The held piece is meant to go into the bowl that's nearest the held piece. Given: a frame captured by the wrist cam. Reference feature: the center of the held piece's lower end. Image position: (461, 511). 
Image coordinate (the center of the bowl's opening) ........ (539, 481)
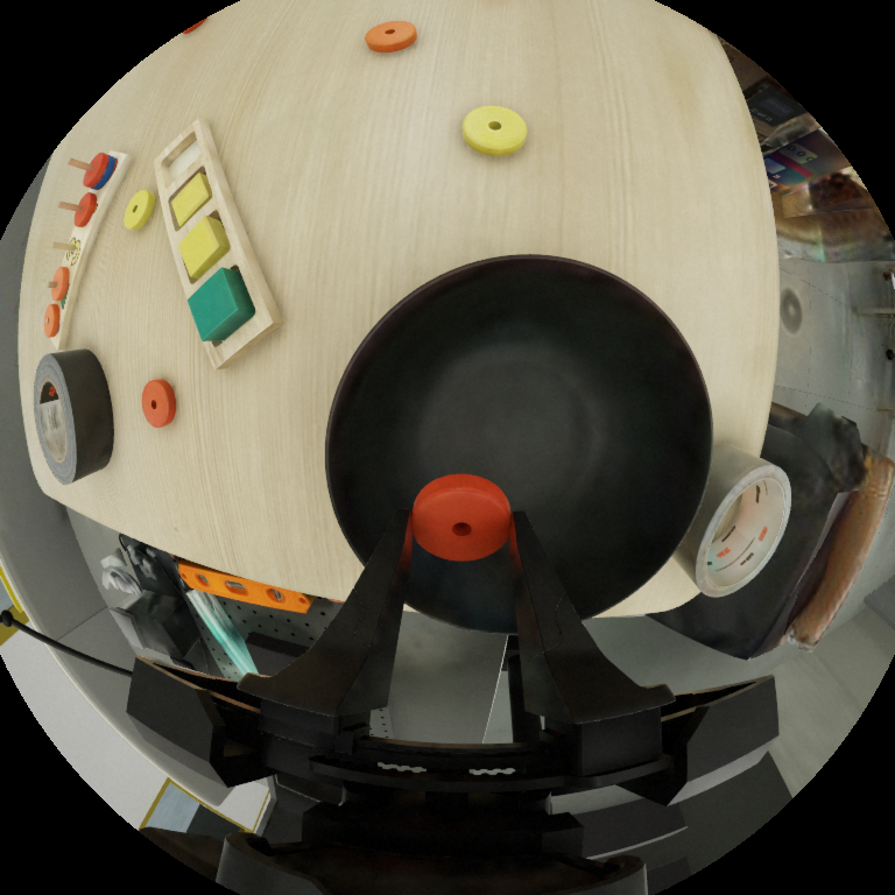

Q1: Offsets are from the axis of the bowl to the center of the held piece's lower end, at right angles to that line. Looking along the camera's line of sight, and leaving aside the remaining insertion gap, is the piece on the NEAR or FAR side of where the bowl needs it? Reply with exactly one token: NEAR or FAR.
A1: FAR

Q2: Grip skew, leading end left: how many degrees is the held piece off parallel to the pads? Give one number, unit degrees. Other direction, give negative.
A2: 0

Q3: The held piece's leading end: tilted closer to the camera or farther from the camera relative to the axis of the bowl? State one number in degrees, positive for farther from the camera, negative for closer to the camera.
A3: -14

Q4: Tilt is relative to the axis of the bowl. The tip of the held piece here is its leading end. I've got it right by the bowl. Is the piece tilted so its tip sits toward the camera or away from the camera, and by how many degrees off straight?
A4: Tip toward the camera, 14°

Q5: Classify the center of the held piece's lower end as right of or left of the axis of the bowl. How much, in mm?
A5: 31.6 mm left

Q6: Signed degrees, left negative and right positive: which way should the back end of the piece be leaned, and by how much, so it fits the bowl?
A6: +4°
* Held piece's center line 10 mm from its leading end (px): (461, 529)
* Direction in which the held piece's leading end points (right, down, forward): [0.05, -0.50, 0.86]
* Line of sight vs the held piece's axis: 41 degrees
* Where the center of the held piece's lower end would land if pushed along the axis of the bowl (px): (461, 506)
